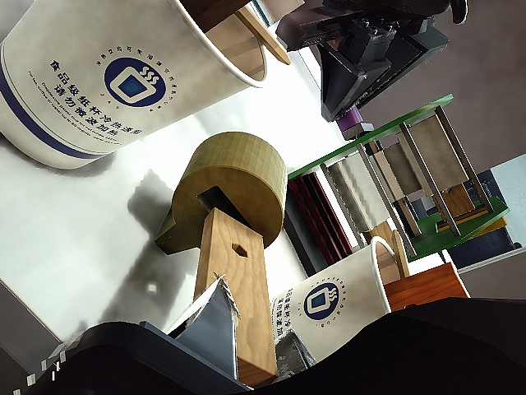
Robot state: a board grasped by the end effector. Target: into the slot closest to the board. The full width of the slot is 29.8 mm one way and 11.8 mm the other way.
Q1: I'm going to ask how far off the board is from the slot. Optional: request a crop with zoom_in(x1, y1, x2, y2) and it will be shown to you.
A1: zoom_in(140, 100, 370, 330)
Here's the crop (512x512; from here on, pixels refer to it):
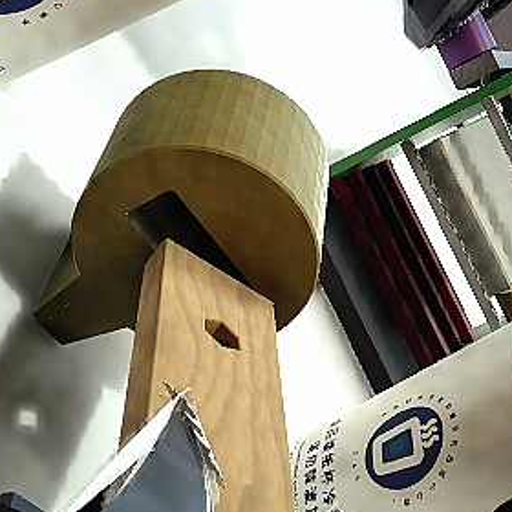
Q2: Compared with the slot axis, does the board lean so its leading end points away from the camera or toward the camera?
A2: Away
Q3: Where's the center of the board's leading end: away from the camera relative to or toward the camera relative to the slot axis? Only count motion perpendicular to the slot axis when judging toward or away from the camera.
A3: Away
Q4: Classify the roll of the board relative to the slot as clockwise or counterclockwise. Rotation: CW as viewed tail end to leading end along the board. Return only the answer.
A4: Counterclockwise
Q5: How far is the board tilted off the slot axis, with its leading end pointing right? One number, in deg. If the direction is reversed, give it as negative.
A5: -6
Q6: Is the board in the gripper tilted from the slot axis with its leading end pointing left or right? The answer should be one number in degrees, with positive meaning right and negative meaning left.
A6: -6
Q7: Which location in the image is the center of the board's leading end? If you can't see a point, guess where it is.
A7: [209, 284]
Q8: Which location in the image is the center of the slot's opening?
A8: [193, 257]
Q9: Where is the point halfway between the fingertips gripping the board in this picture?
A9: [226, 493]
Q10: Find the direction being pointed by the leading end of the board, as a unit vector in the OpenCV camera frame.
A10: [-0.06, -0.41, 0.91]
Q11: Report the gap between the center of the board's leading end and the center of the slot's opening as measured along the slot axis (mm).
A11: 1.5
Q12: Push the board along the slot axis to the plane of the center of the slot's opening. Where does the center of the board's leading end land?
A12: [210, 280]
